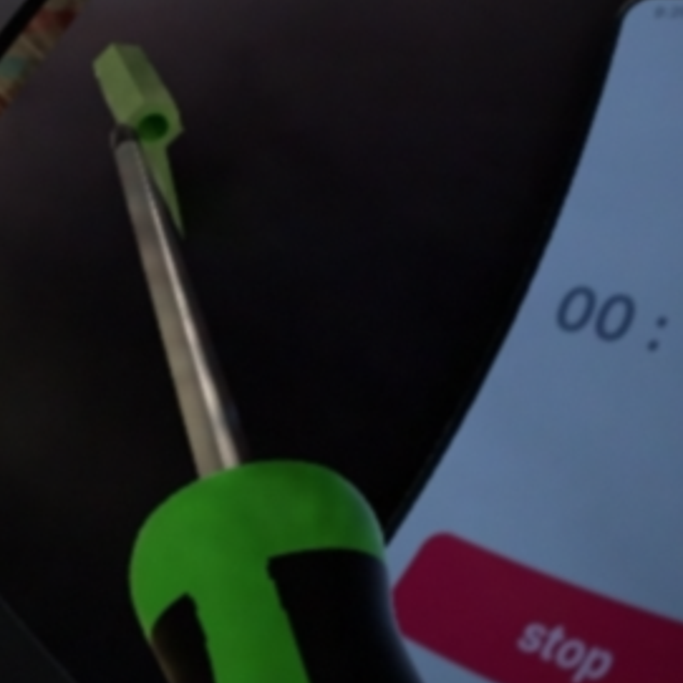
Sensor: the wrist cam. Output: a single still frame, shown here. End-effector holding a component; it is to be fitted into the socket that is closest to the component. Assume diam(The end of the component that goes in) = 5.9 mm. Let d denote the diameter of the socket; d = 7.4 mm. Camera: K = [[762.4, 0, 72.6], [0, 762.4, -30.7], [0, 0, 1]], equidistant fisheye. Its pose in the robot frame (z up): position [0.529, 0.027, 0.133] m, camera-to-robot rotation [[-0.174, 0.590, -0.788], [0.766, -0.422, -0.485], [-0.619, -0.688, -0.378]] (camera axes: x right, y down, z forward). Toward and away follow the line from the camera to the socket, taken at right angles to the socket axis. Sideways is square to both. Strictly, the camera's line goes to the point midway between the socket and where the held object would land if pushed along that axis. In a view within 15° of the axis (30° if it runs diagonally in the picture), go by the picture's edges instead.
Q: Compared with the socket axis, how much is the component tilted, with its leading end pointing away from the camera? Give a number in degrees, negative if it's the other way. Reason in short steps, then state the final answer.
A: If it were straight, the component would be seen about 35° from end-on
It's seen about 22° from end-on
Its back end leans 35 - 22 = 13° nearer to the camera, so its leading end points further from the camera
Final answer: 13

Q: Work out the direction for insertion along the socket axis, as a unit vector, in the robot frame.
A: [-0.89, -0.45, 0.00]

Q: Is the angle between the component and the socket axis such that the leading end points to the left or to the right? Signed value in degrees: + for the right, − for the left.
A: 3

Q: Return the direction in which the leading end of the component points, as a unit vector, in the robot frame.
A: [-0.87, -0.44, -0.23]

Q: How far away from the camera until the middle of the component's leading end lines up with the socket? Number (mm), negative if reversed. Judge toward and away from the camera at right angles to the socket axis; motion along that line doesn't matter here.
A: 5.8

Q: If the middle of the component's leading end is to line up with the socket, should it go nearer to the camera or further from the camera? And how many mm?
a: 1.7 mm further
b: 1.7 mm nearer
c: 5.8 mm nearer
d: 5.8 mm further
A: d

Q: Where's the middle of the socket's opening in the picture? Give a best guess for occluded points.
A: [152, 127]

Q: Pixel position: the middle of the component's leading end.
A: [120, 125]

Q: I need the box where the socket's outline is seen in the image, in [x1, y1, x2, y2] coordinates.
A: [137, 113, 168, 141]

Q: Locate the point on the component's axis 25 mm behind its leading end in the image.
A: [135, 173]

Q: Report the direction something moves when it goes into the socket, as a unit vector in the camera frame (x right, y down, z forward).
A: [-0.19, -0.34, 0.92]

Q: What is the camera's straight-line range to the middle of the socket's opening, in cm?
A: 17.2 cm

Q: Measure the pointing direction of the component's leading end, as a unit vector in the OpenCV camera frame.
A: [-0.05, -0.17, 0.98]

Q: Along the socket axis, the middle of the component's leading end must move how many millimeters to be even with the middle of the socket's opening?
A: 1.6 mm

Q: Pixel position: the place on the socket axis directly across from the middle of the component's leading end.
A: [154, 131]

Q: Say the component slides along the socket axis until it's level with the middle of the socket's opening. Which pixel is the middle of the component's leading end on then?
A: [119, 121]
